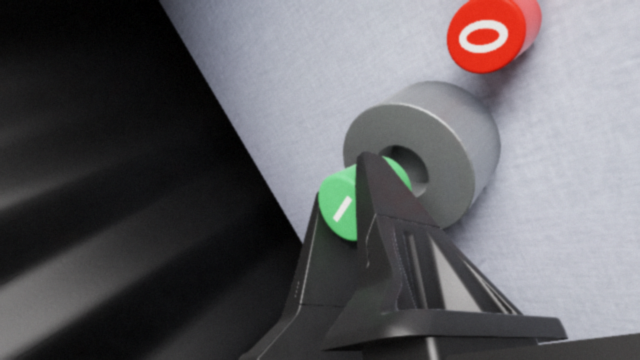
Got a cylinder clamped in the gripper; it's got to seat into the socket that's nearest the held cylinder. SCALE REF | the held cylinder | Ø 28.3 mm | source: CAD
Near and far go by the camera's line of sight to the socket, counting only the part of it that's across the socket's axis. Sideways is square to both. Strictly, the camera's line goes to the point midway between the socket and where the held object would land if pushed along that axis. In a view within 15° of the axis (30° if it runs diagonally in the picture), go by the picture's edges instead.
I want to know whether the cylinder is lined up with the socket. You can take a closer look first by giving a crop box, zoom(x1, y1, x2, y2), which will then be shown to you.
zoom(320, 110, 480, 270)
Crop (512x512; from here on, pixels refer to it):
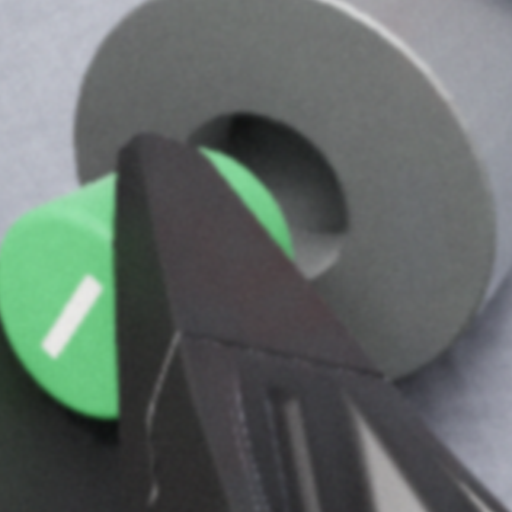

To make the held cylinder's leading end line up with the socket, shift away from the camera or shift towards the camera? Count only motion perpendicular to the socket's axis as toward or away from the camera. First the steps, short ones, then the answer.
Leading end at (208, 242), socket at (257, 200)
Gap along the axis ≈ 20.2 mm
Pushed straight in, it lands at (274, 182)
Its miss has a component of 25.6 px towards the camera
Scale that way ≈ 5.18 px/mm
Offset = 25.6 / 5.18 = 4.9 mm
So: Away

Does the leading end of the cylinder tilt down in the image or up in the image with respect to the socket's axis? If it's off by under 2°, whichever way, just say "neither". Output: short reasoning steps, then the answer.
Leading end at (208, 242)
20 mm back along its center line: (118, 291)
If it were straight, that would be at (129, 312)
The difference has a component of 23.0 px up in the image
At about 7.82 px/mm, that's 23.0 / 7.82 = 2.9 mm
Its rear end leans asin(2.9 / 20) = 8° that way, so its leading end points down in the image
So: Down
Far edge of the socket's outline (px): (204, 247)
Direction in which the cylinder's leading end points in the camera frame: [0.70, -0.31, 0.65]
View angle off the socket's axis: 39°
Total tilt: 9°
